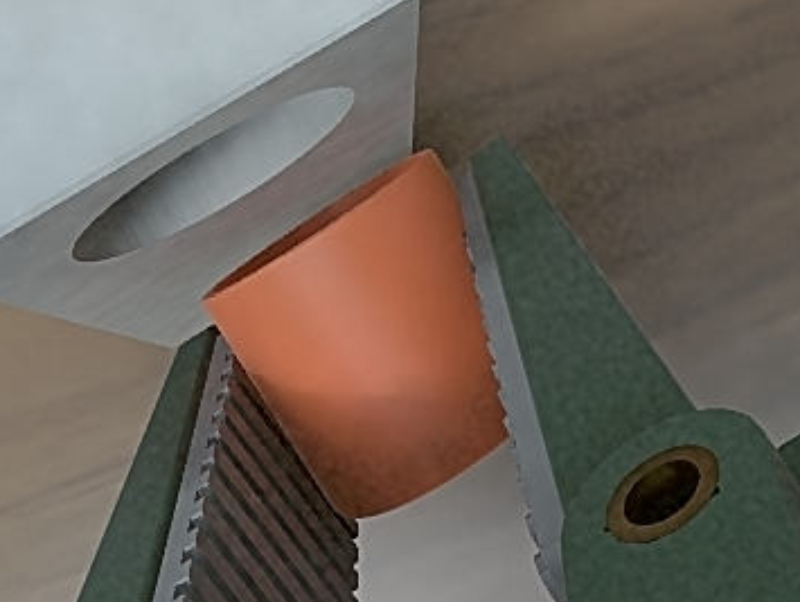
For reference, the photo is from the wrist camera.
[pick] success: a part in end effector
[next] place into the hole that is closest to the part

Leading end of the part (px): [316, 222]
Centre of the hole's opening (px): [218, 176]
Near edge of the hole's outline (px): [195, 146]
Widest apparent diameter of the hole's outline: 324 px
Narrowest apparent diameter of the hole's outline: 67 px
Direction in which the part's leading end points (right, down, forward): [-0.54, -0.84, 0.05]
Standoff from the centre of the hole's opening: 5.4 mm
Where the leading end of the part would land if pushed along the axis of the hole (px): [289, 176]
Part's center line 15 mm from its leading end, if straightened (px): [395, 353]

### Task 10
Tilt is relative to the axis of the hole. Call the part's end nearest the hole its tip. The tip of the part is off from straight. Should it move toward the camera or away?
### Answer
away

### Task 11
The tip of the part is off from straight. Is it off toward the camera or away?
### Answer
toward

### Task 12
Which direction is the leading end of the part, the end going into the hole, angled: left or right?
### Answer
left

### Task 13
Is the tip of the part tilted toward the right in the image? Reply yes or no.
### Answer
no

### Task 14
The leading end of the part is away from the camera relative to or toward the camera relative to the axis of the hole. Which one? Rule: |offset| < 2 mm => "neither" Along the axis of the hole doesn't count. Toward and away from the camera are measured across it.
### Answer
Away
